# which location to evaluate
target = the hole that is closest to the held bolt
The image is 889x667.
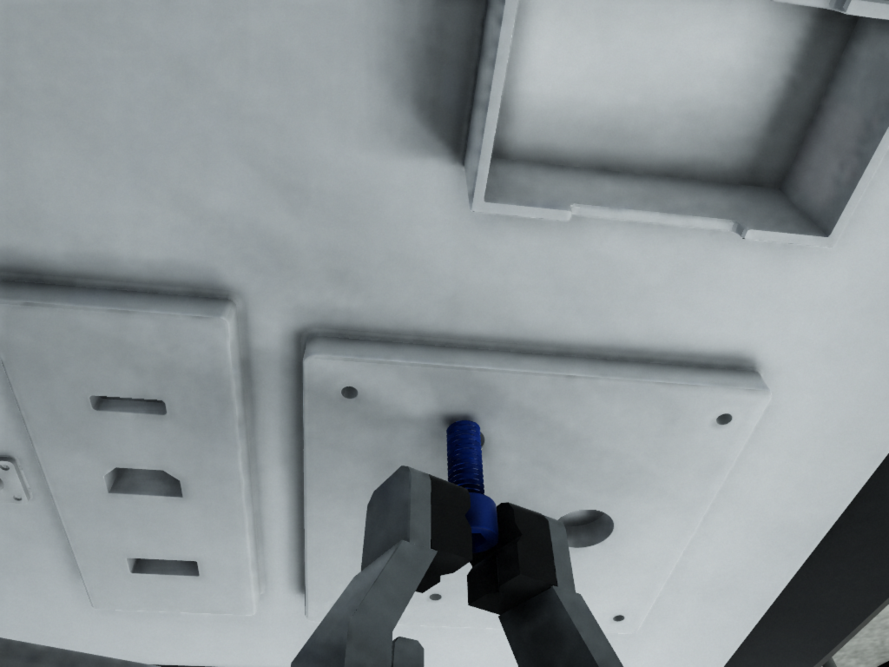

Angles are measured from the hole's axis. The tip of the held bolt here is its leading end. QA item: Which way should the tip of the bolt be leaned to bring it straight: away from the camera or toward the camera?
The tip should be leaned 9.3° away from the camera.

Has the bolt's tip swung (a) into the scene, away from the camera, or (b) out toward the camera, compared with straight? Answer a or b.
b

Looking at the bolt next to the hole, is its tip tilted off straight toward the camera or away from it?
Its tip is tilted off toward the camera.

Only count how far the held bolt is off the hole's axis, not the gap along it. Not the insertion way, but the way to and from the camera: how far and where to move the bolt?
5.6 mm farther from the camera

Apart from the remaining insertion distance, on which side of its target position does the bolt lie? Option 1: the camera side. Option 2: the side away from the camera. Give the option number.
1

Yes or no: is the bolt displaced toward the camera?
Yes
